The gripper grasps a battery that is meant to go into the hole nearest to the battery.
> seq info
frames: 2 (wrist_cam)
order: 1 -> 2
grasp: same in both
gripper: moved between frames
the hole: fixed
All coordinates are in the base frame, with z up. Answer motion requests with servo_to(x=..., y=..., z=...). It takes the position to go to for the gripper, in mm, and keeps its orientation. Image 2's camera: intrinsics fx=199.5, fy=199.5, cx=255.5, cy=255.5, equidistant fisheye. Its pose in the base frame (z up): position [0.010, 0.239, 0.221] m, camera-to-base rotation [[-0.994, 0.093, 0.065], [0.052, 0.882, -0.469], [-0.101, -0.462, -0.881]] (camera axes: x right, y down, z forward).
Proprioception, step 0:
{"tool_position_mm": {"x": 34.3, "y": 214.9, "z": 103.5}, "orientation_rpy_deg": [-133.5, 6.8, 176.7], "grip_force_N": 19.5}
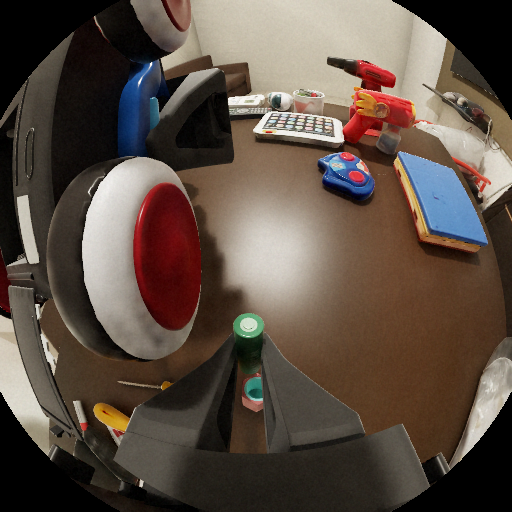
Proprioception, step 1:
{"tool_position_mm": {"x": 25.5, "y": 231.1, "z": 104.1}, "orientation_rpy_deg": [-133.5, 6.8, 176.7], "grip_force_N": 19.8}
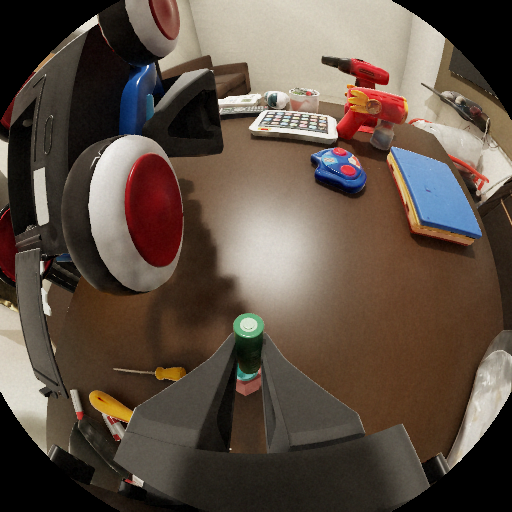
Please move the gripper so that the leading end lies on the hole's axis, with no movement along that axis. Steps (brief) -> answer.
Now at {"x": 25.5, "y": 231.1, "z": 104.1}
Move by {"x": 3.3, "y": -5.7, "z": -2.2}
x: 25.5 + 3.3 = 28.8
y: 231.1 - 5.7 = 225.4
z: 104.1 - 2.2 = 101.9
Final answer: servo_to(x=28.8, y=225.4, z=101.9)
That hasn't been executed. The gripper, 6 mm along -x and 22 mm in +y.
servo_to(x=19.5, y=253.1, z=104.1)
